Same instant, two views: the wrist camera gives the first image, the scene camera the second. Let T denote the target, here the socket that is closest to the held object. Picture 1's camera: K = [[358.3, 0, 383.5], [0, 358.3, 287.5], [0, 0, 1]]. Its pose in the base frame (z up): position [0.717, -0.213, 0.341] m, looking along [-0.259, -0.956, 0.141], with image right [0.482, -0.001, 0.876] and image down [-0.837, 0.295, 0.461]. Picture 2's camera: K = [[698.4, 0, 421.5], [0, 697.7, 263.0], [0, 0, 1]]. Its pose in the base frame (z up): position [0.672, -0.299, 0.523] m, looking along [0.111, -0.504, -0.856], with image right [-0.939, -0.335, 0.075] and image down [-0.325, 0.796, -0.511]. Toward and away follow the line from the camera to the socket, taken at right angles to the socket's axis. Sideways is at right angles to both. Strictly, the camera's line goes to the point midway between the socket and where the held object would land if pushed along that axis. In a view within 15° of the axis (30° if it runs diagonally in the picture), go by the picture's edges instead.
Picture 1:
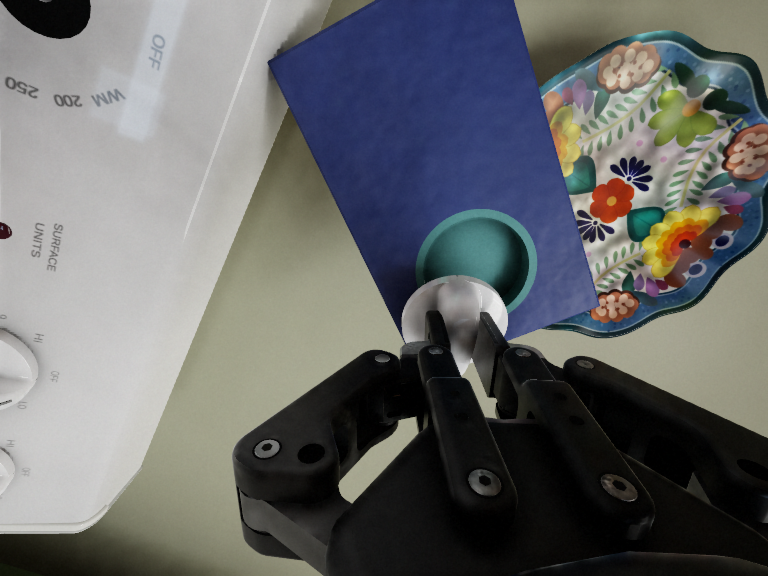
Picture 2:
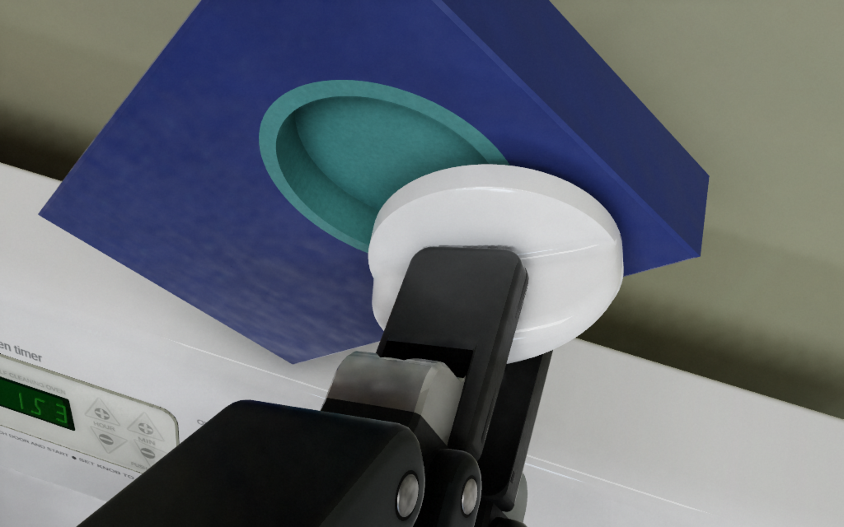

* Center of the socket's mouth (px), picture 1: (475, 270)
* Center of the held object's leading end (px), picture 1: (452, 320)
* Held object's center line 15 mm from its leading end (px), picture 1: (457, 339)
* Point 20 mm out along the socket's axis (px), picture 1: (485, 283)
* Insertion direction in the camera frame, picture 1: [0.02, -0.33, 0.94]
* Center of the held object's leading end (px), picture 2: (494, 253)
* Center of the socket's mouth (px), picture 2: (388, 187)
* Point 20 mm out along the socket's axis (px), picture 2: (357, 262)
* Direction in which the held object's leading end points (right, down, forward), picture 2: [0.13, -0.79, 0.60]
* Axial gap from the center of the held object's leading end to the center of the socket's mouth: 9.2 mm
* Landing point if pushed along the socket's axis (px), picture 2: (504, 218)
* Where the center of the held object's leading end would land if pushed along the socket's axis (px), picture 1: (449, 312)

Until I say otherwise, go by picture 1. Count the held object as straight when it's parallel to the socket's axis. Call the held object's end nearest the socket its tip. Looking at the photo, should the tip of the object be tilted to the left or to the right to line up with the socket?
To the left.

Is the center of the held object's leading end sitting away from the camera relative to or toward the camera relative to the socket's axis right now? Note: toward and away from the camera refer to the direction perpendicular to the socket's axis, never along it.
Away

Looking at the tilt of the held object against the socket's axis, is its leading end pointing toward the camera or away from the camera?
Toward

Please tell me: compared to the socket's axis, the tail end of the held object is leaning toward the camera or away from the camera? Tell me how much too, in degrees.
Away, 9°

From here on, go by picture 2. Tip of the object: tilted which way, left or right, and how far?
8° to the left
